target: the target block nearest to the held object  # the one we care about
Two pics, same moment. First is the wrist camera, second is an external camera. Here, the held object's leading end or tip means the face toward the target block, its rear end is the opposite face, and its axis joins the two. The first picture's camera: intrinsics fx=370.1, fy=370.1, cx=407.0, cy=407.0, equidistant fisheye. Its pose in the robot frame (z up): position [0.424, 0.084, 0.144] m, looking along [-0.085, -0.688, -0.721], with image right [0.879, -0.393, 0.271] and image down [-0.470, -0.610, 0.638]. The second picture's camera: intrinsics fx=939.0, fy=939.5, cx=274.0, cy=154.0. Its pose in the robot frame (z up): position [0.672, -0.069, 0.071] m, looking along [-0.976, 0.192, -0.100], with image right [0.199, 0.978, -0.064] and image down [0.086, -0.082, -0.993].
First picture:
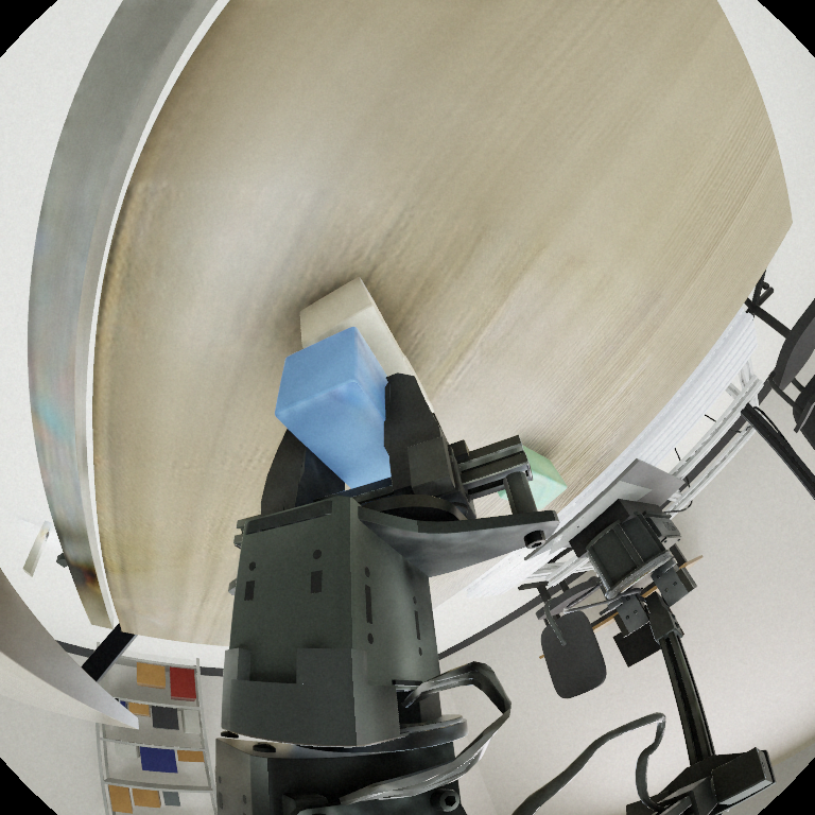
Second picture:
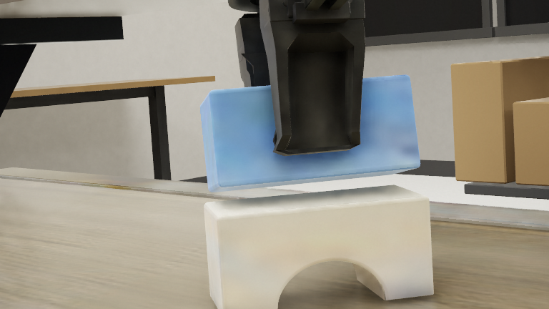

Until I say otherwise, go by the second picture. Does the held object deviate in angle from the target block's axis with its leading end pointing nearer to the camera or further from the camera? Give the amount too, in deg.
Nearer, 10°

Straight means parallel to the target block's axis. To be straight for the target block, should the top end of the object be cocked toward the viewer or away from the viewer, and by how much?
Toward the viewer, 10°

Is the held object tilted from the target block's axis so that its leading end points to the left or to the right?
Right

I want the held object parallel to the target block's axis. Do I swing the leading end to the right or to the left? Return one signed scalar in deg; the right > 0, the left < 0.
-3

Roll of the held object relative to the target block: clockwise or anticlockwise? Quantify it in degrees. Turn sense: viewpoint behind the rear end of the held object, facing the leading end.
0°

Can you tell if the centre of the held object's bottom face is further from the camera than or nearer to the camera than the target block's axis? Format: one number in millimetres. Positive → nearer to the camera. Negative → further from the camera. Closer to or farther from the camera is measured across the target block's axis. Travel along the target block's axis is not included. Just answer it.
-8

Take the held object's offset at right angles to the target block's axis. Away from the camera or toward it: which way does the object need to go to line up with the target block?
toward
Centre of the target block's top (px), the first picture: (376, 383)
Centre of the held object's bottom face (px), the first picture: (359, 396)
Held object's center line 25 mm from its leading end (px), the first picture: (361, 447)
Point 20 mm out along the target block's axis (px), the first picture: (387, 416)
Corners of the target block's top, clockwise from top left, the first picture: (300, 346), (373, 304), (435, 412), (378, 443)
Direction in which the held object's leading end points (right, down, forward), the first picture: [-0.11, -0.72, 0.69]
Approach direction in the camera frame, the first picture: [-0.27, -0.64, 0.72]
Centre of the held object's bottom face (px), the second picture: (312, 180)
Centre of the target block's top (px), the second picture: (313, 198)
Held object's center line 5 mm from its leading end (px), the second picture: (310, 164)
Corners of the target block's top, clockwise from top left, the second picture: (203, 201), (396, 183), (430, 195), (216, 216)
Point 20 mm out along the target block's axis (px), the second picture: (309, 131)
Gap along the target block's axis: 4 mm
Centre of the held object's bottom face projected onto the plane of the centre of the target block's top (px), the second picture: (313, 195)
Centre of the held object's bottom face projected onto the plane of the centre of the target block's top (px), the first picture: (357, 389)
